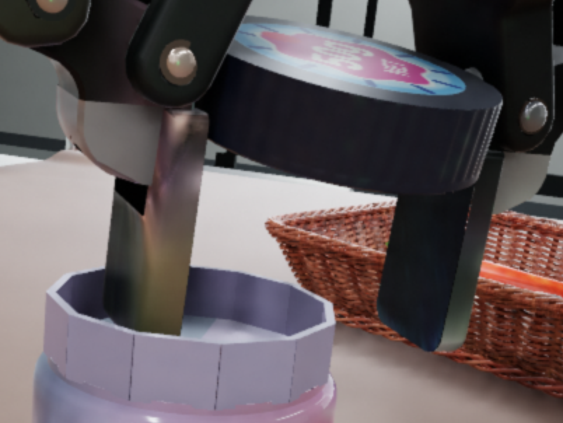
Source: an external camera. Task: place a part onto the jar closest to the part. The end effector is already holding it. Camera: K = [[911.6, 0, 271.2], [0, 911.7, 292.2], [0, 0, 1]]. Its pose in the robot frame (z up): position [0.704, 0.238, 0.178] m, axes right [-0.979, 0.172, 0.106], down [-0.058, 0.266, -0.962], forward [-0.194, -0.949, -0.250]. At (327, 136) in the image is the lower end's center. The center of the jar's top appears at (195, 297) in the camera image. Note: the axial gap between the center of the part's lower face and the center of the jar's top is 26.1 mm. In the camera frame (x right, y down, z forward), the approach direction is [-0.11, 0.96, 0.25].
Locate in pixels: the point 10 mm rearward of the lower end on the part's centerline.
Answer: (342, 78)

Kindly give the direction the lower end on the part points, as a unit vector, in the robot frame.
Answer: [0.07, -0.21, -0.98]

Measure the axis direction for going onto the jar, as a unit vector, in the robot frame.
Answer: [0.00, 0.00, -1.00]

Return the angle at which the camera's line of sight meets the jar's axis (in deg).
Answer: 74.7°

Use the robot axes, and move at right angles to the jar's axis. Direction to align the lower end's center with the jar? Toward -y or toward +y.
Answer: +y

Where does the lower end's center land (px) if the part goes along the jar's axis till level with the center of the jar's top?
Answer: (309, 285)

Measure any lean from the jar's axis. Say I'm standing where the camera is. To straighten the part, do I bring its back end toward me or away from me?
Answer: Away

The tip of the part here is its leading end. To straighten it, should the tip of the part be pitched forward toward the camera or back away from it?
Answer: The tip should be pitched forward toward the camera.

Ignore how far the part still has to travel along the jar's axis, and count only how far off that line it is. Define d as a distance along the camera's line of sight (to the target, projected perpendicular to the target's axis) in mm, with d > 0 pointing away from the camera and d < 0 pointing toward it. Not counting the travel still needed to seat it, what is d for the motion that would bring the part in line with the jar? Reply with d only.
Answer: -15.7

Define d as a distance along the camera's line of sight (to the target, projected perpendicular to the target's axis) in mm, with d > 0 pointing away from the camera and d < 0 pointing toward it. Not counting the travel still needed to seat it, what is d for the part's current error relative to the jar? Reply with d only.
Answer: 15.7

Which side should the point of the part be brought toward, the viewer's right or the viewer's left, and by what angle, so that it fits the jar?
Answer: The viewer's right, 6.3°

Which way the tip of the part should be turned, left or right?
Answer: It should be turned to the right.

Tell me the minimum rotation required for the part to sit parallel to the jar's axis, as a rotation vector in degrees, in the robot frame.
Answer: [12, 4, 0]
